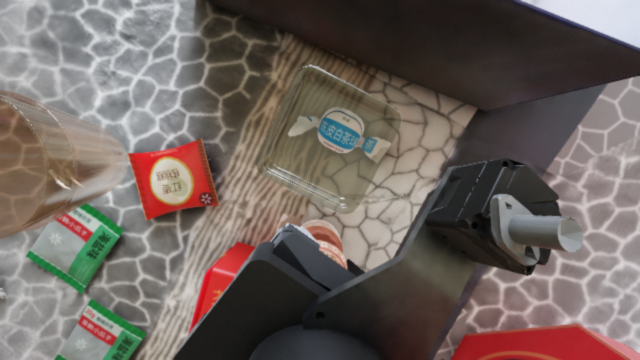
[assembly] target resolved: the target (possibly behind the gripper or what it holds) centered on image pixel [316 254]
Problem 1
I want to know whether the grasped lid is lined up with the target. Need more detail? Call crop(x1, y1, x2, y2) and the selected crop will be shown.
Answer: crop(260, 200, 360, 300)
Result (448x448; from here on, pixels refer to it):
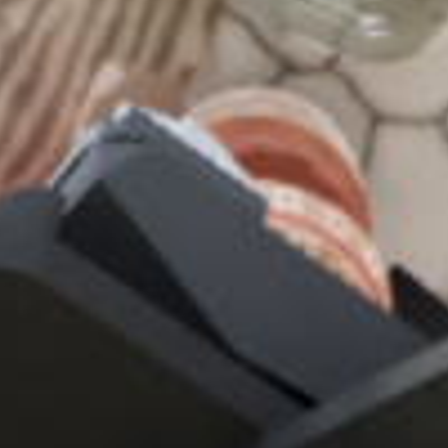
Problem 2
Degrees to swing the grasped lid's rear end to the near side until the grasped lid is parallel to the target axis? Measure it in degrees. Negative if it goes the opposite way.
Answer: 15
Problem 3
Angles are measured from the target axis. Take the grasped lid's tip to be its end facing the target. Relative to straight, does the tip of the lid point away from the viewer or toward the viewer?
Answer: toward
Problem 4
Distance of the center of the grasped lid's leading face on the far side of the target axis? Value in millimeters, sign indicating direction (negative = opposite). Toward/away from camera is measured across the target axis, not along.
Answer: -1.6
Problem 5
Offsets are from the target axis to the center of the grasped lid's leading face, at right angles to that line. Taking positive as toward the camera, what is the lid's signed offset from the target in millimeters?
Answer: +1.6 mm
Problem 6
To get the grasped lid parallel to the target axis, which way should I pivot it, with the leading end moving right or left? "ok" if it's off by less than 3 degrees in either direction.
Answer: left
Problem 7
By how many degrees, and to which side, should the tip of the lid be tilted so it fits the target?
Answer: 6° to the left
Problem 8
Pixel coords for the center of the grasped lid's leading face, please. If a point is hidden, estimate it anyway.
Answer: (253, 293)
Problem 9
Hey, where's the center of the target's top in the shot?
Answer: (252, 245)
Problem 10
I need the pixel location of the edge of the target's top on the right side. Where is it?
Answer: (358, 250)
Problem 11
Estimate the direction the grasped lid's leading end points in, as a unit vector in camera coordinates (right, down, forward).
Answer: [0.11, -0.36, 0.93]
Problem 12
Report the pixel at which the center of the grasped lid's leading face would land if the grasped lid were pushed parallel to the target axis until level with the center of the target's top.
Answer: (256, 237)
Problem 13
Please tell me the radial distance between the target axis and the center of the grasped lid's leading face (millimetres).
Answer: 1.7 mm
